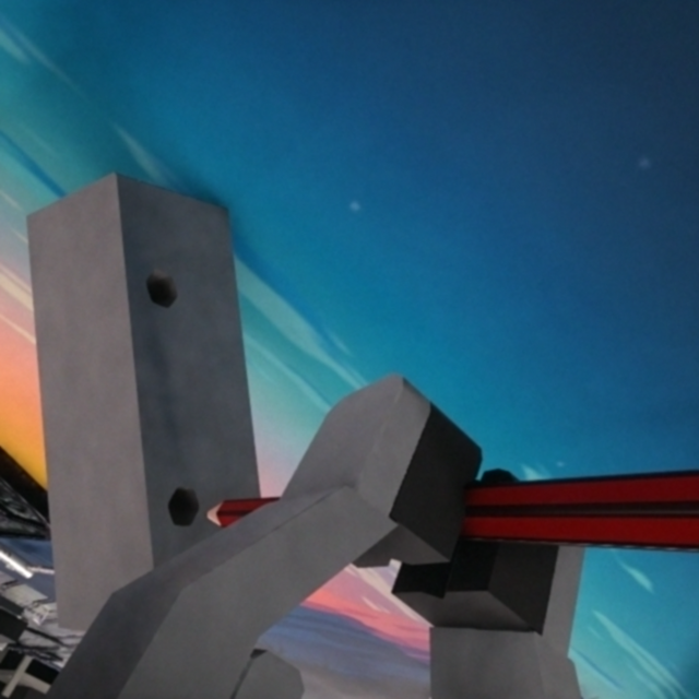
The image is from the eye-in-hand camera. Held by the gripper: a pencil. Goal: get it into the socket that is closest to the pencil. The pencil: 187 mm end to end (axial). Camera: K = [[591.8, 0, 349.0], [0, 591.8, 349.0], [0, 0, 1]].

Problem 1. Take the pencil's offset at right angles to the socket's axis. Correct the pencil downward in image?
No
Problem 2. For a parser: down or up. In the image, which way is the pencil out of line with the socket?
down
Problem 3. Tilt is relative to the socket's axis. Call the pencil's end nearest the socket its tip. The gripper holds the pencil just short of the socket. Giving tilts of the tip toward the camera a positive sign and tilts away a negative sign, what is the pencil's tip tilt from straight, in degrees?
-27°
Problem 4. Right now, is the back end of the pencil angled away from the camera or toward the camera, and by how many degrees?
Toward the camera, 27 degrees
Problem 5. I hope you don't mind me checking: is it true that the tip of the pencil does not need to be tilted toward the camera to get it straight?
No
